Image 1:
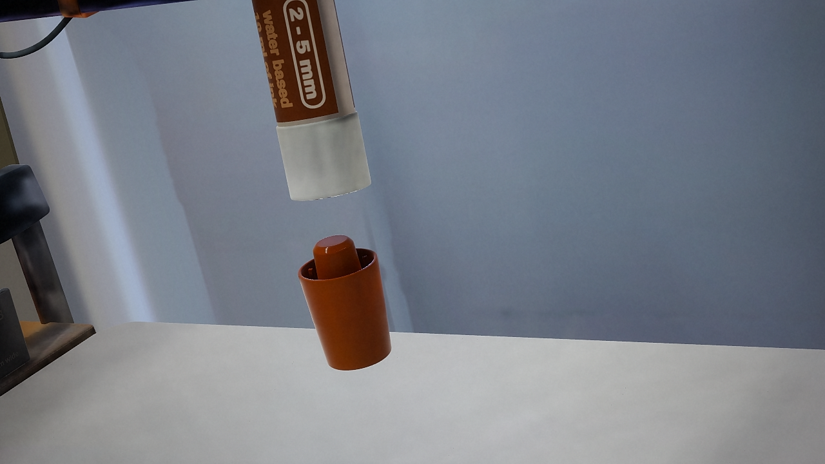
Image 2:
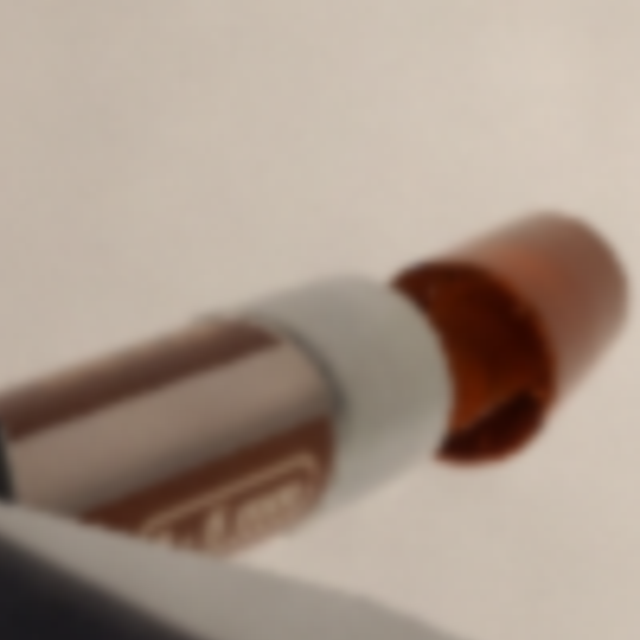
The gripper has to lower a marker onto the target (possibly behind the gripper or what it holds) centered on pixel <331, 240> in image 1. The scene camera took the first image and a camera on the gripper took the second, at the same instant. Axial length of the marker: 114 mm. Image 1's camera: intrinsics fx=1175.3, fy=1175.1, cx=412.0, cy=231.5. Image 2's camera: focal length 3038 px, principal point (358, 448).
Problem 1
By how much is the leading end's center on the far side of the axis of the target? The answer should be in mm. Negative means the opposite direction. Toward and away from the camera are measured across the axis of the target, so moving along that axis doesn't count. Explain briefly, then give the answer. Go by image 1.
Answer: Image 1: leading end at (331, 191), target at (331, 240)
Image 2: leading end at (355, 383), target at (429, 384)
Let g be the gap along the axis, d the offset away from image 1's camera, and s the offset to the right in image 1
s ≈ 2.4 mm
In image 1 it looks 10.5 mm out along the axis: 0.95 g + 0.32 d = 10.5
In image 2 it looks -3.6 mm across the axis (down is positive): -0.82 d - 0.57 s = -3.6
Solving: g = 10.1 mm, d = 2.7 mm
=> 2.7
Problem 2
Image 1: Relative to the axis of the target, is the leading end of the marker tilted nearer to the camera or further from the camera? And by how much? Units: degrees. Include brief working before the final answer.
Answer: If it were straight, the marker would be seen about 74° from end-on
It's seen about 82° from end-on
Its back end leans 82 - 74 = 8° further from the camera, so its leading end points nearer to the camera
=> 8° nearer
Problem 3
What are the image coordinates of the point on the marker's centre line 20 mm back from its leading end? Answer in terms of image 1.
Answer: (313, 101)
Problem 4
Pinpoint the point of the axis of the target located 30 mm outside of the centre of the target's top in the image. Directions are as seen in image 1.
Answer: (299, 109)
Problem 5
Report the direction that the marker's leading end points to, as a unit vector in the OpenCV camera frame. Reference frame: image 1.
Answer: [0.18, 0.97, 0.19]
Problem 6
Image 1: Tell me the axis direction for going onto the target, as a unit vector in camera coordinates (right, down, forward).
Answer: [0.20, 0.92, 0.33]
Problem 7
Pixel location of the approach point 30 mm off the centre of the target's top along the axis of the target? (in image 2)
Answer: (270, 505)
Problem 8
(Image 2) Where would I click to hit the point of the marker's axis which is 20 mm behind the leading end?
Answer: (213, 439)
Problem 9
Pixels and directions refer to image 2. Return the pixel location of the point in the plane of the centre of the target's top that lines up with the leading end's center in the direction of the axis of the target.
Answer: (406, 346)
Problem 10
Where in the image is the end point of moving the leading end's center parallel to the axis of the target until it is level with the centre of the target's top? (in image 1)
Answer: (341, 234)
